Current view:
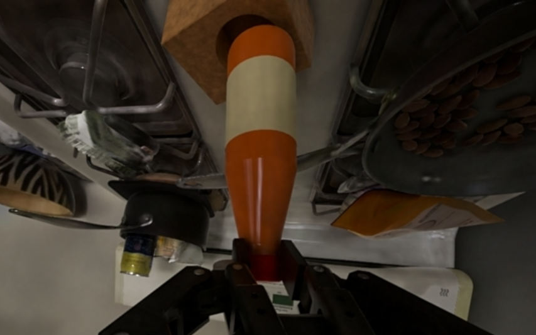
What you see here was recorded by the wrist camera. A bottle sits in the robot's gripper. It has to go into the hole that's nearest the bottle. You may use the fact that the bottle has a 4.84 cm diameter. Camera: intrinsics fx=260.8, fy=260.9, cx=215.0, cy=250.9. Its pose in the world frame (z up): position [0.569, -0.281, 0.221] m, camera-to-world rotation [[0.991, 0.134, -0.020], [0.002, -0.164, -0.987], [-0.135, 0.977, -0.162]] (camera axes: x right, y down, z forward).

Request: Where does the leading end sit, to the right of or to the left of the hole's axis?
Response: Right

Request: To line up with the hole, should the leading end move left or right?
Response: Left

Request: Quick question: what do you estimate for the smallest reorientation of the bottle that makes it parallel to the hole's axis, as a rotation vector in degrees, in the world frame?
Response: [-1, -6, 0]

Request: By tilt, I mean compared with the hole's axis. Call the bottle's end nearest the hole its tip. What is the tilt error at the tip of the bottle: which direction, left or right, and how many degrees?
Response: Left, 6°

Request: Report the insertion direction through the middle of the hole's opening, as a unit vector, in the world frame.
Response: [0.00, 0.00, -1.00]

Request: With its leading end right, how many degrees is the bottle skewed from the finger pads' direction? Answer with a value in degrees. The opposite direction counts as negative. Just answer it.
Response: 0

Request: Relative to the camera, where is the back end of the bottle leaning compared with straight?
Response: Away from the camera

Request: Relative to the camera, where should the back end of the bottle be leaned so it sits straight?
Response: Toward the camera

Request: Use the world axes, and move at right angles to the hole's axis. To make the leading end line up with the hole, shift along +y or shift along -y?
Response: -y

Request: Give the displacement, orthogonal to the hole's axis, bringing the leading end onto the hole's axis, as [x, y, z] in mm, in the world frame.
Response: [-9.0, -1.4, 0.0]

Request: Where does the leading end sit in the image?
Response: (260, 54)

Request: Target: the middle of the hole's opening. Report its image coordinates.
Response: (248, 50)

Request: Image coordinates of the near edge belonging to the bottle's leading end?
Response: (265, 22)

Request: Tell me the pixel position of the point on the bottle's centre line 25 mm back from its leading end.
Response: (260, 85)

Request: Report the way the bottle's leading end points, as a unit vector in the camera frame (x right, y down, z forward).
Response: [0.03, -0.99, 0.14]

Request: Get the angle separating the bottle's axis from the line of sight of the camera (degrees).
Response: 45°

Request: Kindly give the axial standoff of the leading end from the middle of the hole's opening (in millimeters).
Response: 4 mm

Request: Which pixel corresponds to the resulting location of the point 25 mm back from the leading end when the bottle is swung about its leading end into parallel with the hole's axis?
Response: (256, 84)

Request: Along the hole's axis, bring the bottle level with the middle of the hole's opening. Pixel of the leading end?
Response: (261, 49)

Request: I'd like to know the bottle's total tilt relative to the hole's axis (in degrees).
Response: 6°
